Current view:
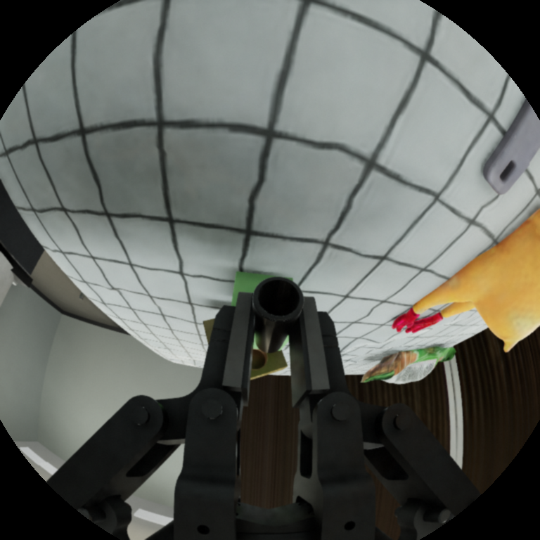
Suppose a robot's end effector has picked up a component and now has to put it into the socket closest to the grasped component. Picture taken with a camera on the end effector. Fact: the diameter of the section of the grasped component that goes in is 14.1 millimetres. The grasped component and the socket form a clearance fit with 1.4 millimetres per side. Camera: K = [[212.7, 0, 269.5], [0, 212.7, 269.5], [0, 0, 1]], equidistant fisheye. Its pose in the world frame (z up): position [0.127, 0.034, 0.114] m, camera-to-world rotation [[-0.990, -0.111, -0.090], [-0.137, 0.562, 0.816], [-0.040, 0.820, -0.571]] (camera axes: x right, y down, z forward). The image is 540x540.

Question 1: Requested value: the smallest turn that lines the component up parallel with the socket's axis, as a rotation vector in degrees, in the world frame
[-2, 0, -4]

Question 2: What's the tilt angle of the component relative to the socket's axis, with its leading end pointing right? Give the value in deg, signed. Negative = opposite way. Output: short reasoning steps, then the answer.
Leading end at (269, 340)
30 mm back along its center line: (274, 315)
If it were straight, that would be at (280, 318)
The difference has a component of 5.4 px left
At about 2.73 px/mm, that's 5.4 / 2.73 = 2.0 mm
Its rear end leans asin(2.0 / 30) = 4° that way, so its leading end points right
Answer: +4

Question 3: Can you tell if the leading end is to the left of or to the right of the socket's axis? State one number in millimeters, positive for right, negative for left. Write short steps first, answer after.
Leading end at (269, 340), socket at (254, 357)
Gap along the axis ≈ 49.9 mm
Pushed straight in, it lands at (259, 358)
Its miss has a component of 4.7 px right
Scale that way ≈ 1.42 px/mm
Offset = 4.7 / 1.42 = 3.3 mm
Answer: +3.3

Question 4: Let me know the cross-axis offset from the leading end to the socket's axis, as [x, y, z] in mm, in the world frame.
[3.3, 0.0, -0.4]

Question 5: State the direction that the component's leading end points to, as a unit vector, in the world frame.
[-0.07, 1.00, 0.03]

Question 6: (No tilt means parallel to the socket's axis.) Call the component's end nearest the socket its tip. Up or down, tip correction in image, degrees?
Up 2°

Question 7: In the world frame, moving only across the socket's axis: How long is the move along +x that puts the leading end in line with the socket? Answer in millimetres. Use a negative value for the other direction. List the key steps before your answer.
Move right ≈ -3.3 mm, along [-1.00, 0.00, -0.04]
Move toward the bottom of the picture ≈ -0.6 mm, along [-0.04, 0.00, 1.00]
x: -3.3 × -1.0 + -0.6 × -0.04 = 3.3 mm
Answer: +3.3

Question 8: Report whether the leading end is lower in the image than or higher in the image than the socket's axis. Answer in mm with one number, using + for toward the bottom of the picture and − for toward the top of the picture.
+0.6
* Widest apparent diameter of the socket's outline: 24 px
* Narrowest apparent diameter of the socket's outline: 23 px
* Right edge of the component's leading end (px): (283, 340)
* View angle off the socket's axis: 12°
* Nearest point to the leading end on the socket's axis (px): (262, 338)
